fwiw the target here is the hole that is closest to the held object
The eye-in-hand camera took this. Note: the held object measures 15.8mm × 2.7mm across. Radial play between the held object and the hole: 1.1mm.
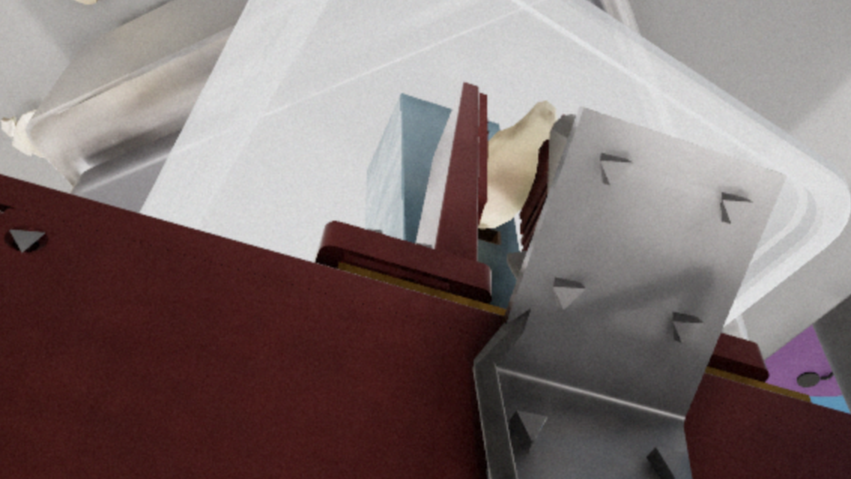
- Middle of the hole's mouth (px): (464, 228)
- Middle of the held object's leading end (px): (475, 224)
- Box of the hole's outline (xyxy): [429, 212, 499, 244]
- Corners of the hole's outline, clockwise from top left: (429, 212), (497, 231), (499, 244), (430, 225)
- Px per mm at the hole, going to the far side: 2.5
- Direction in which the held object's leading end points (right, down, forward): [-0.45, 0.74, 0.50]
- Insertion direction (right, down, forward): [-0.39, 0.69, 0.62]
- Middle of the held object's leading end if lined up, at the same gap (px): (467, 223)
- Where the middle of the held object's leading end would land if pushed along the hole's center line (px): (472, 228)

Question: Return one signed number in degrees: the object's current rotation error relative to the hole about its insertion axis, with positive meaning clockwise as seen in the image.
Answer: 5

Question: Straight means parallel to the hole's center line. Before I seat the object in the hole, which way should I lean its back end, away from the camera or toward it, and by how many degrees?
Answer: Toward the camera, by 8 degrees.

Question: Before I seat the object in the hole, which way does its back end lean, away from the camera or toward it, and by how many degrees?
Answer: Away from the camera, by 8 degrees.

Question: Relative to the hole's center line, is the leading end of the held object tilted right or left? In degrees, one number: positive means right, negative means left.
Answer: -1

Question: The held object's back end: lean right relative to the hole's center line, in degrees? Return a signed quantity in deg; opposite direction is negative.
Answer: 1
